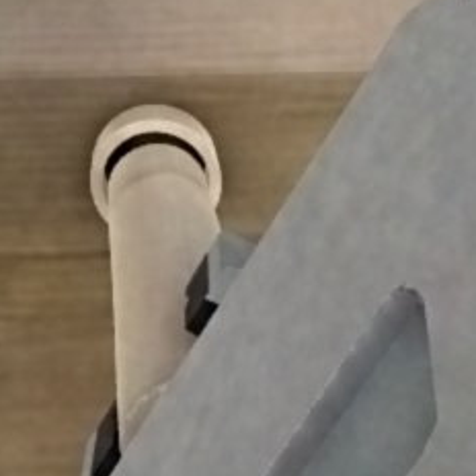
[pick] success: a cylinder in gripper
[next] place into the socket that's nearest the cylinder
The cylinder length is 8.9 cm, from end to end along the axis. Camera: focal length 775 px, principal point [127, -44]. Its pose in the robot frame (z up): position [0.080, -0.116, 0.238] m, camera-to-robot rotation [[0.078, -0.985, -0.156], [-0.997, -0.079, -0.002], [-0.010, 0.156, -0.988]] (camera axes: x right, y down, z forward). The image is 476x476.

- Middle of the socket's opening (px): [155, 182]
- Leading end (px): [157, 188]
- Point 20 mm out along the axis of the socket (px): [157, 214]
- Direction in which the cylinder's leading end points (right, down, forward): [-0.04, -0.24, 0.97]
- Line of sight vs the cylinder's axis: 31 degrees
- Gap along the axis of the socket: 8 mm
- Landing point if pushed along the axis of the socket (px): [156, 176]
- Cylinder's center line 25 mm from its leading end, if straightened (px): [159, 230]

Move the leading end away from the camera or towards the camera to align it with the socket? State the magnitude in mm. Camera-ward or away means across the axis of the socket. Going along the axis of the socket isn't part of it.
2 mm away

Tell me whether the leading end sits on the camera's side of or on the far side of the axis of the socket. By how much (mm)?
2 mm to the camera's side

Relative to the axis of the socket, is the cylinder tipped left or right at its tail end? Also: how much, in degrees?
3 degrees right

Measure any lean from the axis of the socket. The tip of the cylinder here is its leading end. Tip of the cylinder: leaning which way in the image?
Left

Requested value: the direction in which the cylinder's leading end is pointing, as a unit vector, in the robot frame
[0.08, 0.06, -0.99]

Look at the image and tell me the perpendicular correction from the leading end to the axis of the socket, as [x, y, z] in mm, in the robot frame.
[-1.9, 0.0, 0.0]

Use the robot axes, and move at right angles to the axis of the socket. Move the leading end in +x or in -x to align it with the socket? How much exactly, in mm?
2 mm -x

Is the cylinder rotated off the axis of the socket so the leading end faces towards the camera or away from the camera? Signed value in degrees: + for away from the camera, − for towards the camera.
-5

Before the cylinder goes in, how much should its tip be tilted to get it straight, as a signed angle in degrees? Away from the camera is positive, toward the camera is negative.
+5°

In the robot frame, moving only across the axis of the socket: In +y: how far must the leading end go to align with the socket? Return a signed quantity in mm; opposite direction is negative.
0
